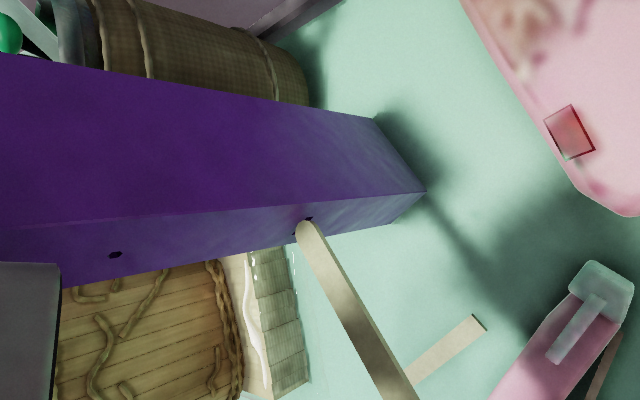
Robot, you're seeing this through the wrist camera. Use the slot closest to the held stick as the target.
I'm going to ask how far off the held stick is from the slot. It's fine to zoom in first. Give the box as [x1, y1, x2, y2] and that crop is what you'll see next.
[200, 140, 370, 310]
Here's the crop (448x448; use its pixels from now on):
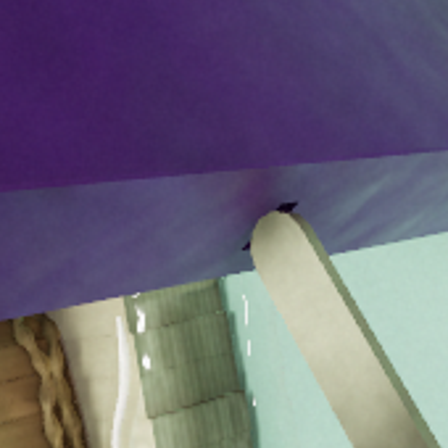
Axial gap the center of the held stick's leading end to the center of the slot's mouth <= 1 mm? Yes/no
yes
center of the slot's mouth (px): (269, 226)
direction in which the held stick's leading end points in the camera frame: [-0.48, -0.78, 0.40]
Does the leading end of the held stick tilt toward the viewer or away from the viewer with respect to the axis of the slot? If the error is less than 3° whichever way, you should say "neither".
neither
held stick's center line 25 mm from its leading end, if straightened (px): (361, 390)
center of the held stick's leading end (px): (265, 217)
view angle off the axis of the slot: 69°
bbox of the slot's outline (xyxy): [240, 201, 299, 250]
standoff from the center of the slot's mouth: 0.6 mm
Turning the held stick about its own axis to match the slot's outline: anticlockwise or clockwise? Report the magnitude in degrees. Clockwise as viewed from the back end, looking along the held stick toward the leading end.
anticlockwise, 5°
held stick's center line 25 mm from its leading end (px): (363, 389)
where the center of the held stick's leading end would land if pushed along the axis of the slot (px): (263, 213)
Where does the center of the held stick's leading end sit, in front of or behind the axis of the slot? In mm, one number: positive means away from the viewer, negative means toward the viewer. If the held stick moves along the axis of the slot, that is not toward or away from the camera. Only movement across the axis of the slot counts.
-5.0
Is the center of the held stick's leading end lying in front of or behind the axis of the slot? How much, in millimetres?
in front, 5.0 mm
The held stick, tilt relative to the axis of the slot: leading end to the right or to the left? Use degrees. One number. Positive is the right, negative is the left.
-1
